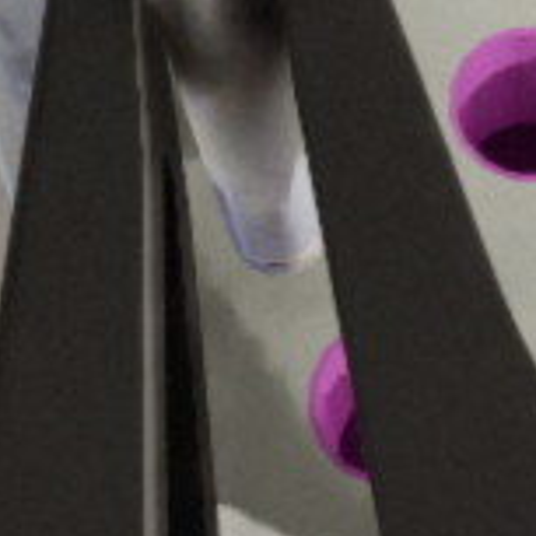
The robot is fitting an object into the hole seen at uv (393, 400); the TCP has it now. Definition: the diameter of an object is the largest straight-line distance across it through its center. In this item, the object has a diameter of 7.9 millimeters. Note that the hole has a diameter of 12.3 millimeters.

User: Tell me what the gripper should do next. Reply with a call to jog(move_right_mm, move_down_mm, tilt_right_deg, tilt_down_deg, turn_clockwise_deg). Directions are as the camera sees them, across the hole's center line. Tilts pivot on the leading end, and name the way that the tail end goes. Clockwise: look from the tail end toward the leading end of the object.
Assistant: jog(8.2, 11.4, -1, 1, 0)
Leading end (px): (280, 227)
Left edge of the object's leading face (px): (229, 227)
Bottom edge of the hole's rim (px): (394, 480)
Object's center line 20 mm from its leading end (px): (258, 146)
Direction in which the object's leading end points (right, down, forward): [0.06, 0.41, 0.91]
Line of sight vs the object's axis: 17 degrees
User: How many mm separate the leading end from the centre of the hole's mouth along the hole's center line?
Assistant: Unclear from nearly end-on: probably 7 to 26 mm. A side view would help.
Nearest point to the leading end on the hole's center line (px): (387, 373)
